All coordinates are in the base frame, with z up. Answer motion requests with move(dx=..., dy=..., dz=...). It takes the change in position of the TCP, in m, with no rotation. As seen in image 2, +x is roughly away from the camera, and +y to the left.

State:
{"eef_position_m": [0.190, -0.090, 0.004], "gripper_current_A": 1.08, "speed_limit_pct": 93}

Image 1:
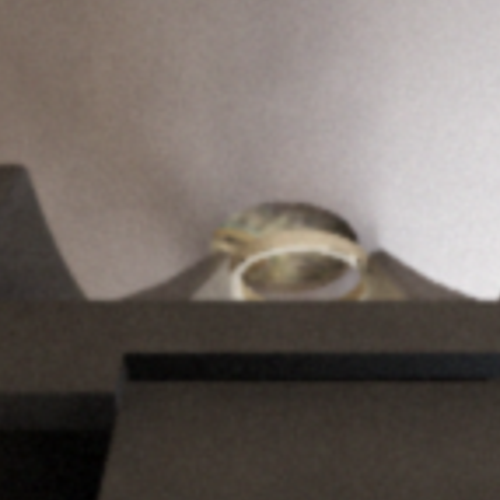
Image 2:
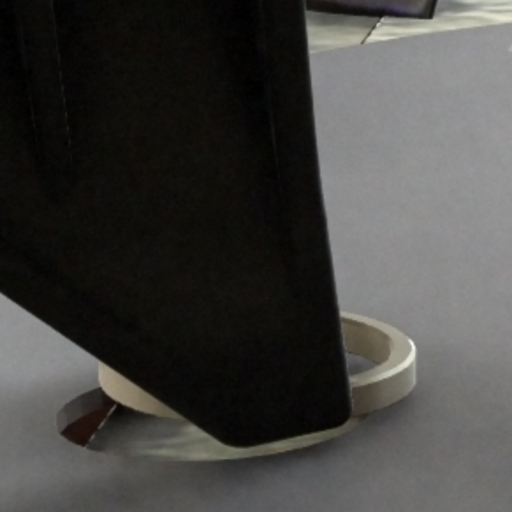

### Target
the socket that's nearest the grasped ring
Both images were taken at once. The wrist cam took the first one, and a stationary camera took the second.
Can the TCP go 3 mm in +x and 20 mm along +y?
move(dx=0.003, dy=0.020, dz=0.000)
